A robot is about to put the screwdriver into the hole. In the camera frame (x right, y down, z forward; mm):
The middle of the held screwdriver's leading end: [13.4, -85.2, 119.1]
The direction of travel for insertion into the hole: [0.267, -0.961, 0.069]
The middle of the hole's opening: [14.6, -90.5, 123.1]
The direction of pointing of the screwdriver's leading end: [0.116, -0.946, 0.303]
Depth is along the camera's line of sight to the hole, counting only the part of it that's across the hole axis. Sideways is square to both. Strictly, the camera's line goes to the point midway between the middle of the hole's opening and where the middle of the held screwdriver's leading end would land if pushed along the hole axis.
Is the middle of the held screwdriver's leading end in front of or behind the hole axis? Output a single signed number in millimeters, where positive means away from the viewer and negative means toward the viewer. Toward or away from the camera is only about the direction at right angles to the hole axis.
-4

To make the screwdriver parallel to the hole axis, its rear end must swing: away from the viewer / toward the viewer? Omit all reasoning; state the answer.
Away

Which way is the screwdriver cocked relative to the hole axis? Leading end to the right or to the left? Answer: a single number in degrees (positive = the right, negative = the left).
-7
